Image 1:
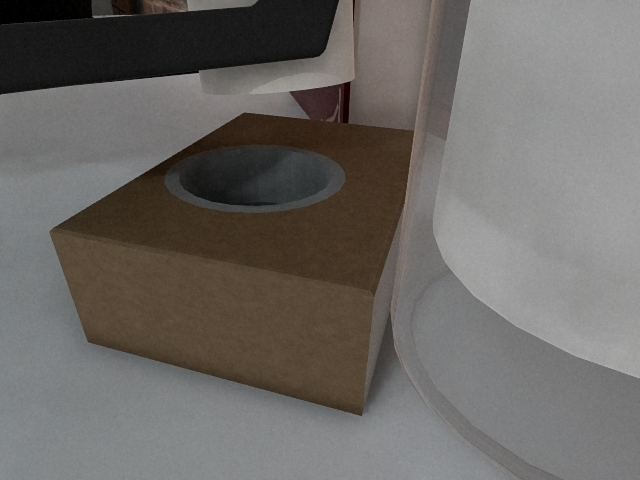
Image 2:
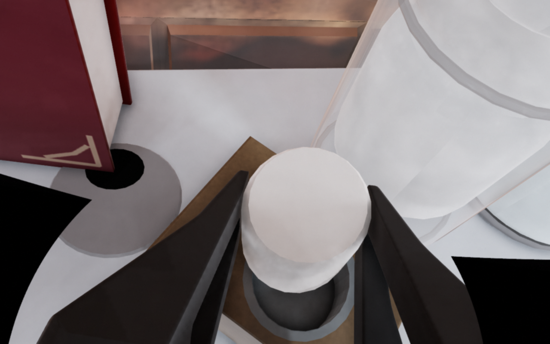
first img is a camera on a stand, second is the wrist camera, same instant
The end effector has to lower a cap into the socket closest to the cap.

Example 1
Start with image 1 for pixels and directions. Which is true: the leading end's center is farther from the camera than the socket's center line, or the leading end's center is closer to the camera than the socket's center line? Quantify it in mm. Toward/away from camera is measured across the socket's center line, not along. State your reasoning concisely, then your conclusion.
Image 1: leading end at (278, 83), socket at (256, 173)
Image 2: leading end at (296, 235), socket at (301, 276)
Let g be the gap along the axis, d the offset away from image 1's camera, and s the offset to the right in image 1
s ≈ 6.5 mm
In image 1 it looks 21.7 mm out along the axis: 0.92 g + 0.39 d - 0.01 s = 21.7
In image 2 it looks -10.2 mm across the axis (right is positive): -0.84 d - 0.54 s = -10.2
Solving: g = 20.3 mm, d = 8.0 mm
Answer: 8.0 mm farther
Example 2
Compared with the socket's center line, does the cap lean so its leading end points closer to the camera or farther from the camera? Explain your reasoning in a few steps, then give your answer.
Leading end at (278, 83)
10 mm back along its center line: (273, 39)
If it were straight, that would be at (277, 39)
The difference has a component of 0.7 px farther from the camera
At about 0.61 px/mm, that's 0.7 / 0.61 = 1.1 mm
Its back end leans asin(1.1 / 10) = 6° that way, so its leading end points closer to the camera
Answer: closer
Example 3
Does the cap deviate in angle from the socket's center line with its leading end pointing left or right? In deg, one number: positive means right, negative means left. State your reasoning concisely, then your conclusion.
Leading end at (278, 83)
10 mm back along its center line: (273, 39)
If it were straight, that would be at (277, 39)
The difference has a component of 3.5 px left
At about 4.22 px/mm, that's 3.5 / 4.22 = 0.8 mm
Its back end leans asin(0.8 / 10) = 5° that way, so its leading end points right
Answer: 5
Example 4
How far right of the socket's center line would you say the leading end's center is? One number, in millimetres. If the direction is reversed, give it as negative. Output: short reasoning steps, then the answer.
Leading end at (278, 83), socket at (256, 173)
Gap along the axis ≈ 20.3 mm
Pushed straight in, it lands at (280, 161)
Its miss has a component of 24.9 px right
Scale that way ≈ 3.81 px/mm
Offset = 24.9 / 3.81 = 6.5 mm
Answer: 6.5
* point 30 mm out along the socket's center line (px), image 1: (248, 46)
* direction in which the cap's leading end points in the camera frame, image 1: [0.08, 0.90, 0.43]
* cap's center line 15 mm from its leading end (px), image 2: (301, 220)
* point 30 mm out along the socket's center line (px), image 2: (325, 249)
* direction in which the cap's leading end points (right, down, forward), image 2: [-0.06, 0.44, 0.90]
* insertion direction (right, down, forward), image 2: [-0.19, 0.48, 0.85]
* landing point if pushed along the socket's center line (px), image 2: (283, 254)
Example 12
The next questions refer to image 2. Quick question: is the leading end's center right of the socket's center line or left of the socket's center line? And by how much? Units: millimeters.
6.7 mm left
